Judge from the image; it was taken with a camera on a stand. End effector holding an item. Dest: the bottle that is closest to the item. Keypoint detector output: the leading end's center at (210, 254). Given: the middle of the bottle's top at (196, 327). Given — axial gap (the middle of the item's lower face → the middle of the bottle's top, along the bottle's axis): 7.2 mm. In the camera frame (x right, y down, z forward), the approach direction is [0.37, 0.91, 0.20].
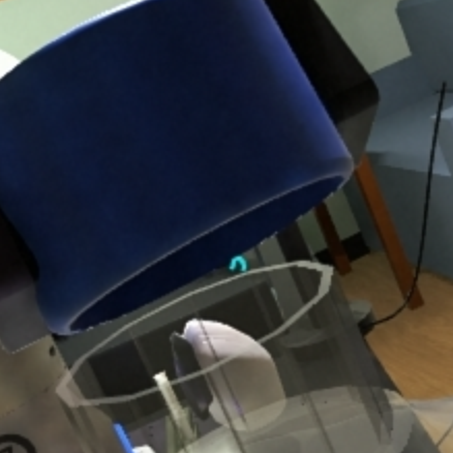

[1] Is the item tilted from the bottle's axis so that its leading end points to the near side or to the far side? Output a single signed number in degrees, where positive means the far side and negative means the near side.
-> -19

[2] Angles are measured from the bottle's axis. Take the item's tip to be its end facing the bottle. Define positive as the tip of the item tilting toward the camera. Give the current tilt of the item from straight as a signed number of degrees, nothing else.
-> 19

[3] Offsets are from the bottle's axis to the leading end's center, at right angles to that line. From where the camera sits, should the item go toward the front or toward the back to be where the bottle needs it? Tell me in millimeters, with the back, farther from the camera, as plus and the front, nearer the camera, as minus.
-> -2 mm

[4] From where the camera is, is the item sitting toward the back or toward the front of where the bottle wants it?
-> back

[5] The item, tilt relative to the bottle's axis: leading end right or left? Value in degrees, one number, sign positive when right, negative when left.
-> 5

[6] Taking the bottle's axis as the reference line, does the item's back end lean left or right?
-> Left

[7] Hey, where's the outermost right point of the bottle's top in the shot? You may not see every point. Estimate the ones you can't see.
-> (332, 266)

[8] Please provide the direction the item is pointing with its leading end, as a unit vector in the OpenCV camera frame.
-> [0.49, 0.86, -0.10]

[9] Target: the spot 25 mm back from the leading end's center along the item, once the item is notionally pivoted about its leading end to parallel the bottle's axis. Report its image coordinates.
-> (127, 64)

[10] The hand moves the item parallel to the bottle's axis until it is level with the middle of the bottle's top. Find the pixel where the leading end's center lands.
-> (233, 306)
